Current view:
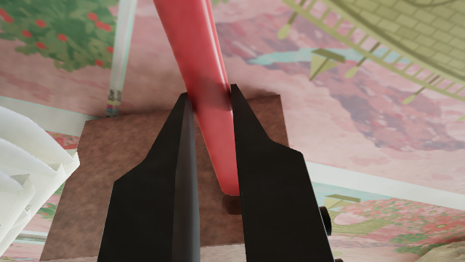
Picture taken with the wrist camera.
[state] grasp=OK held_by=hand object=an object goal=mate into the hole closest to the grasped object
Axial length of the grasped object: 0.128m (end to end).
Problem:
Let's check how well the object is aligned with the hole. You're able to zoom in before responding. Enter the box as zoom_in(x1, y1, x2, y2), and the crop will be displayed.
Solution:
zoom_in(190, 130, 290, 230)
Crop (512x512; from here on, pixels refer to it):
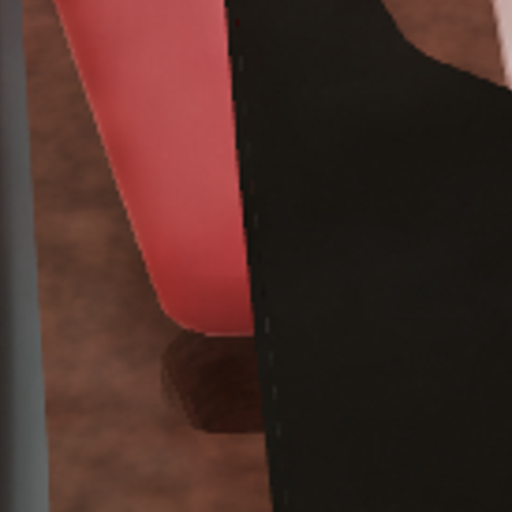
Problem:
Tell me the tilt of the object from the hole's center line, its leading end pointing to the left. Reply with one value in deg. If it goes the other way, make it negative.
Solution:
1
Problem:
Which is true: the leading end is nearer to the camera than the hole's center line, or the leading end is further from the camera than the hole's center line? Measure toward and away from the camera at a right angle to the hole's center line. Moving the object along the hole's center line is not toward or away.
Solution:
Further
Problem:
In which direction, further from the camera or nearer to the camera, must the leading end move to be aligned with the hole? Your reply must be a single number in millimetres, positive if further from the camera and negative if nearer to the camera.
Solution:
-4
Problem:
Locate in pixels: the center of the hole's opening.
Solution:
[273, 368]
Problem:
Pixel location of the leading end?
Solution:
[253, 322]
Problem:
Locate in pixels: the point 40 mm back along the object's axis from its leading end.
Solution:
[175, 62]
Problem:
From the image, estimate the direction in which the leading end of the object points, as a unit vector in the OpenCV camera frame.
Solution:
[0.15, 0.60, 0.79]
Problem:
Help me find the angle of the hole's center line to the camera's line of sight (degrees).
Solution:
25°
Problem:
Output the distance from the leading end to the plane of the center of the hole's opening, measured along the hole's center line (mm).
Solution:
2 mm
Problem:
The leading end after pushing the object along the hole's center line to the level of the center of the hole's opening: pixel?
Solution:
[256, 330]
